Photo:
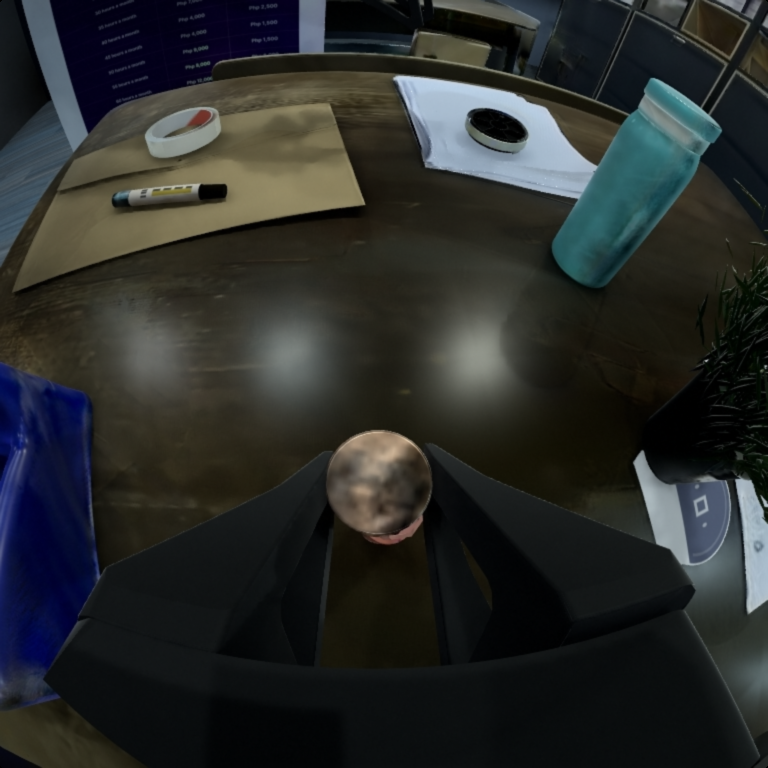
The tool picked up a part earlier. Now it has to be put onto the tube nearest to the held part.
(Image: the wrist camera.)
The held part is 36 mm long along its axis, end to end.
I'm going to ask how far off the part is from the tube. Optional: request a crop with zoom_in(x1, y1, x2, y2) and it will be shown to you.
zoom_in(250, 400, 440, 590)
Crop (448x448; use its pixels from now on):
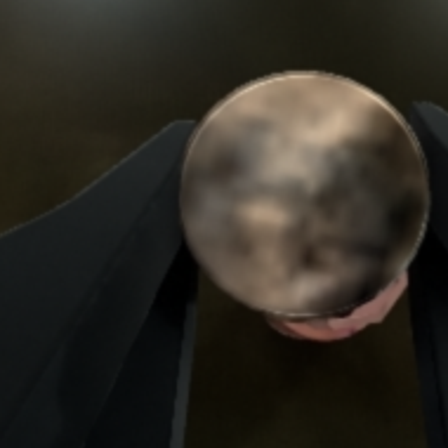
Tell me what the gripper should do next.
Tilt the part's tail end 5 degrees right, pivoting on its leading end. Shift the part 10 mm right and 4 mm toward the bottom of the picture. Then guide it straight on.
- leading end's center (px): [302, 231]
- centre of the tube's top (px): [348, 269]
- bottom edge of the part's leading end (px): [302, 323]
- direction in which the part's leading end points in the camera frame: [-0.02, 0.41, 0.91]
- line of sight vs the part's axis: 7 degrees
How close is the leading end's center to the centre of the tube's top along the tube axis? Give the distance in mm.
Hard to tell when looking along the axis: about 17 to 33 mm. A side view would settle it.
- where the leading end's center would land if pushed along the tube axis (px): [288, 248]
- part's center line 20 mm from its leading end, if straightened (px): [317, 213]
